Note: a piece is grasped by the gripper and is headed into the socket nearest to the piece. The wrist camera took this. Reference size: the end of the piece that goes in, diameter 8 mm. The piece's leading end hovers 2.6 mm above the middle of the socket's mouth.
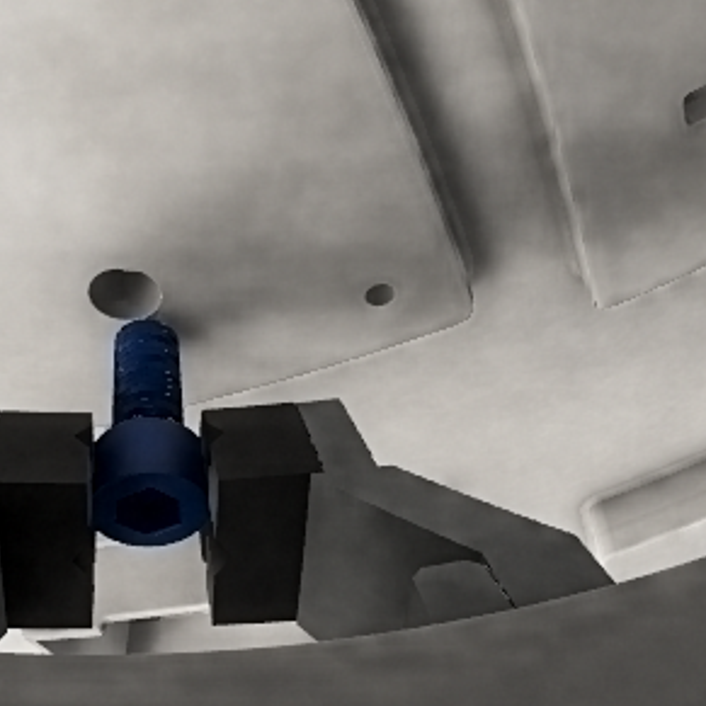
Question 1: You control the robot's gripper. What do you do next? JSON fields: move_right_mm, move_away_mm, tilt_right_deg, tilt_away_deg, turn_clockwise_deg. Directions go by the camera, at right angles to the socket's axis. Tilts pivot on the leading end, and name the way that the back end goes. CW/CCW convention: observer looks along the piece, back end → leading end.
{"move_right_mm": -3.5, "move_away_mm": -5.1, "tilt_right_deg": -5, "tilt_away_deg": 9, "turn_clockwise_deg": 0}

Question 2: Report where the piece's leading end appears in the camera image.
(146, 341)

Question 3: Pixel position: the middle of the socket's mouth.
(124, 295)

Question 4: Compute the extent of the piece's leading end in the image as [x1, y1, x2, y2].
[114, 316, 178, 365]

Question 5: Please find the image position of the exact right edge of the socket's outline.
(160, 300)

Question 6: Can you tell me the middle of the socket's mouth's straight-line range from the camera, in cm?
10.9 cm

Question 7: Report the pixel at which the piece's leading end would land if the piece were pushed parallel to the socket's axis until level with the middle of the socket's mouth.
(148, 326)

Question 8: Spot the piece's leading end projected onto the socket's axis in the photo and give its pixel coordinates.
(122, 310)

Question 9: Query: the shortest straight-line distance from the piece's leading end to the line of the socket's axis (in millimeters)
6 mm
